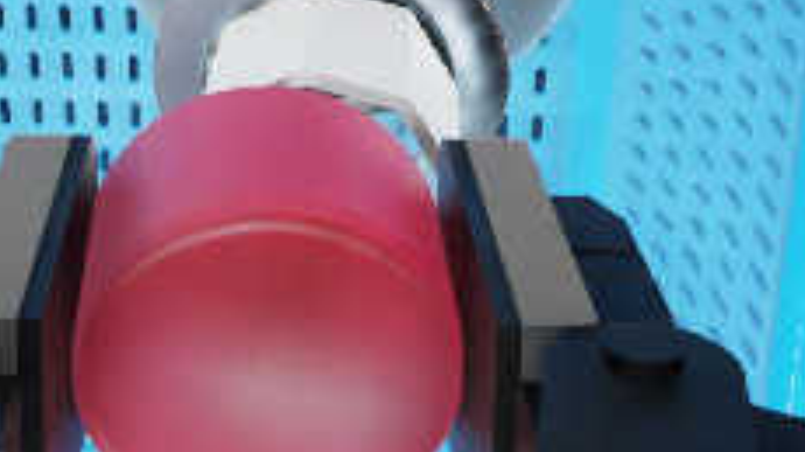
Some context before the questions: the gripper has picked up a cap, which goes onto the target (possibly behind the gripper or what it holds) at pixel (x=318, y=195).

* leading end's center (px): [264, 245]
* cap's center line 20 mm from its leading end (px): [268, 378]
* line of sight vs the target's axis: 31.0°
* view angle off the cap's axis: 29.4°
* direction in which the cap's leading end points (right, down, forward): [-0.01, -0.37, 0.93]
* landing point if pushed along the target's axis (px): [267, 217]
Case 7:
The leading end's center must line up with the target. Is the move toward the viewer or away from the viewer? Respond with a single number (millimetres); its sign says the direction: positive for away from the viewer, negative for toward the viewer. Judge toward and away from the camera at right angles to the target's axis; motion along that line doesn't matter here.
-2.7
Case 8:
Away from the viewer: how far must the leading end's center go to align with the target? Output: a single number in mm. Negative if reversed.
-2.7
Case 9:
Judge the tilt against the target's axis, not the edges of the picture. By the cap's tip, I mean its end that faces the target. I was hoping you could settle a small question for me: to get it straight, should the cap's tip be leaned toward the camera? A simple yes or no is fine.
Yes
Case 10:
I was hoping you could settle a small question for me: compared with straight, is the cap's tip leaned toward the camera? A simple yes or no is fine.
No
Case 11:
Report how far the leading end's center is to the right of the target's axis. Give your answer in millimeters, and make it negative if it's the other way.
-4.1
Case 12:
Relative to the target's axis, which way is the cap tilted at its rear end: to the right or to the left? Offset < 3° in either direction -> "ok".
right
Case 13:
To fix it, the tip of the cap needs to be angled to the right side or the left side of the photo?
It needs to be angled to the right side.
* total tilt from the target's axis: 5.9°
